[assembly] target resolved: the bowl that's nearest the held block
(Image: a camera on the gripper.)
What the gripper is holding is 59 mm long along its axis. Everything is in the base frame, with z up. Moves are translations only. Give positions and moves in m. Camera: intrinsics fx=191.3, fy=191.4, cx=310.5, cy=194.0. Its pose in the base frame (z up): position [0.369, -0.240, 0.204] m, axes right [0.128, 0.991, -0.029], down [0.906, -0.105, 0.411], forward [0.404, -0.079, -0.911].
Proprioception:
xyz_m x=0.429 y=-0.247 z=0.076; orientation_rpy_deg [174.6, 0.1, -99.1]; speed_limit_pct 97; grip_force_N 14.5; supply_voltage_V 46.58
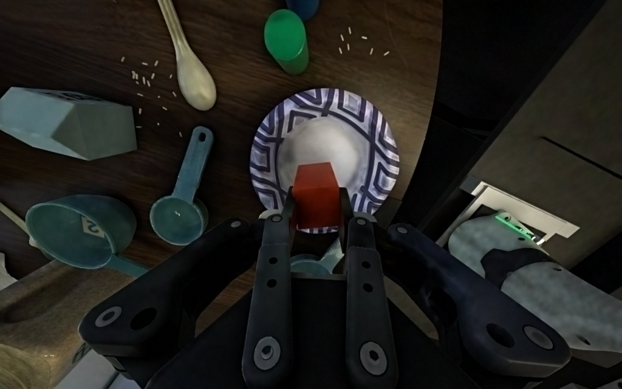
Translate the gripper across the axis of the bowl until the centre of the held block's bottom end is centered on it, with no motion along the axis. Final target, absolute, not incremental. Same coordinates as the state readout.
x=0.430 y=-0.240 z=0.076
